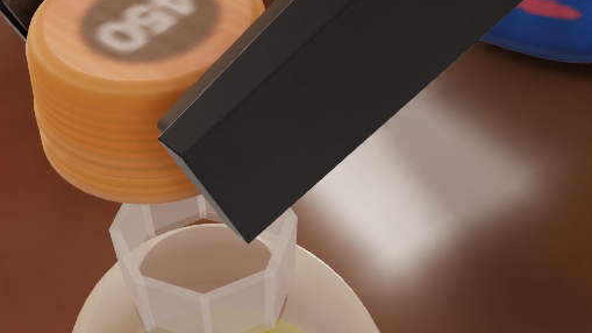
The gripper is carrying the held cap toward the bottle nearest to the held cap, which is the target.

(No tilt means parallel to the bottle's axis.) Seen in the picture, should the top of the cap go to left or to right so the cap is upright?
left
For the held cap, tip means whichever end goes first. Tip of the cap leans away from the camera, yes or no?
No
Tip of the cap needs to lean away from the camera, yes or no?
Yes
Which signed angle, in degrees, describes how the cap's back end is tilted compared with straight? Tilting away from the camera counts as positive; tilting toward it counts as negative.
+2°
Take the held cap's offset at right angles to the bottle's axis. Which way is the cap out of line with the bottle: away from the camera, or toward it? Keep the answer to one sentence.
It is out of line away from the camera.
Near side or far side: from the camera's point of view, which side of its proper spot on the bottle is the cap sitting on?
Far side
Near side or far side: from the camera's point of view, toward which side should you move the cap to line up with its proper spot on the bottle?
Near side
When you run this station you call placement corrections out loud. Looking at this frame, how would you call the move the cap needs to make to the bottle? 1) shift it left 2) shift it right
2
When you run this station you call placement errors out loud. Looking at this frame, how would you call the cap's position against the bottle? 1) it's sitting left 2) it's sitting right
1
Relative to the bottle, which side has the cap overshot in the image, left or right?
Left
